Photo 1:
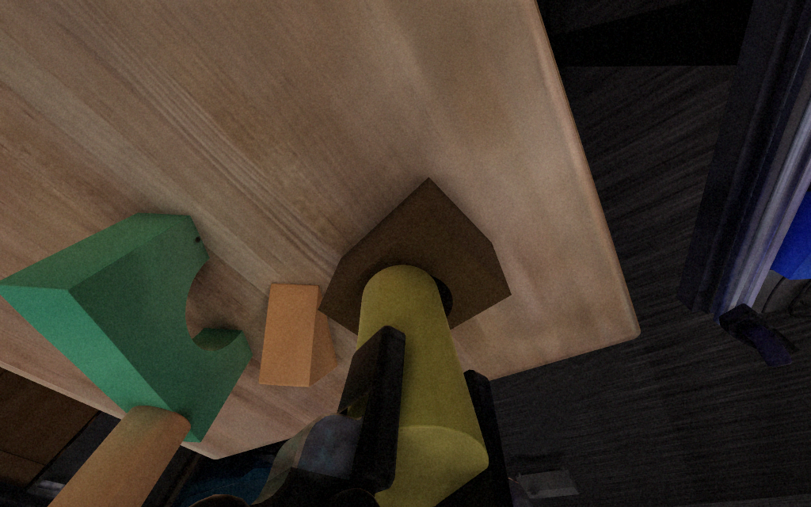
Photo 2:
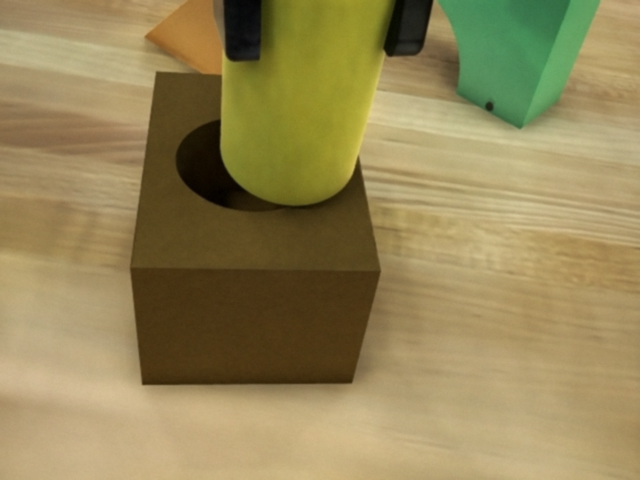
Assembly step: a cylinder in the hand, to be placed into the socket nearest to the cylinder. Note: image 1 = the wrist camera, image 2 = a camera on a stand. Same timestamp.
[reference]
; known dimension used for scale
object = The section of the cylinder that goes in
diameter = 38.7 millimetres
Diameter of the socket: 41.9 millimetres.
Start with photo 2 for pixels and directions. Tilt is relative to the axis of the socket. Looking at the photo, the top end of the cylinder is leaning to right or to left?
right

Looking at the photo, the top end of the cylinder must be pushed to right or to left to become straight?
left

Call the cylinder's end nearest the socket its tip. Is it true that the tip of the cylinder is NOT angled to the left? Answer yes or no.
no

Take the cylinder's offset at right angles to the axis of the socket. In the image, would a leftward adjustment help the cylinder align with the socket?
Yes

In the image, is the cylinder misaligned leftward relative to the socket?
No

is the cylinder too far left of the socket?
no

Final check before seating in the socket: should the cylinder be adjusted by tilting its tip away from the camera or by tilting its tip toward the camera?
It should be adjusted by tilting its tip 11° toward the camera.

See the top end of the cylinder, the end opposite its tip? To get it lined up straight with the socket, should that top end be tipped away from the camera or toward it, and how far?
Away from the camera, 11 degrees.
